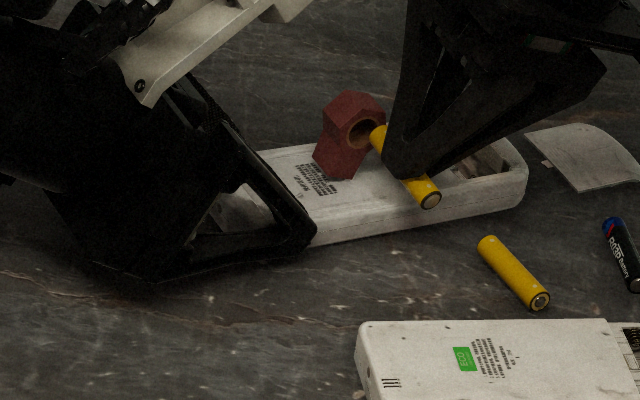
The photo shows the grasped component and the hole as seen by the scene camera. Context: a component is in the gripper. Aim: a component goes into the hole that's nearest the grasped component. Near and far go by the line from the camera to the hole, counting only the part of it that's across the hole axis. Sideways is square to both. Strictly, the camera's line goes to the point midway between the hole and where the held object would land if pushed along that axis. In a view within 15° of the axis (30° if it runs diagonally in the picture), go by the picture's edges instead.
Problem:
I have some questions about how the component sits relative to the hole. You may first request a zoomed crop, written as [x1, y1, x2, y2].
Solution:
[330, 100, 430, 200]
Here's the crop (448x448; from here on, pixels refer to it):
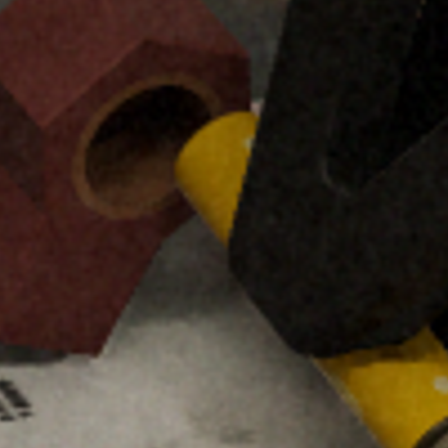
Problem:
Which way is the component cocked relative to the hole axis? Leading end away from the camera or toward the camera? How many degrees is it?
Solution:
Toward, 11°
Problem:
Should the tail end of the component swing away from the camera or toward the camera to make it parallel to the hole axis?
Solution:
Toward
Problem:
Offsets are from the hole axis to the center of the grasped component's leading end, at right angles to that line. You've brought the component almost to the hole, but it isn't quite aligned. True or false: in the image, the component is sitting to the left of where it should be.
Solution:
False
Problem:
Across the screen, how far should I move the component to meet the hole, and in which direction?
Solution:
4.7 mm to the left
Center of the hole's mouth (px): (148,146)
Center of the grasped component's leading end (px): (212,142)
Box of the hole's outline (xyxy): [84, 85, 211, 207]
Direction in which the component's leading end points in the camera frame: [-0.50, -0.67, 0.55]
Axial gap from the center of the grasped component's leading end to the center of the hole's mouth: 3.1 mm
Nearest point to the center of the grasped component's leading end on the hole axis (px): (164,164)
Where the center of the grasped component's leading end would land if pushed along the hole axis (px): (196,124)
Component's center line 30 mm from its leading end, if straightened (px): (369,318)
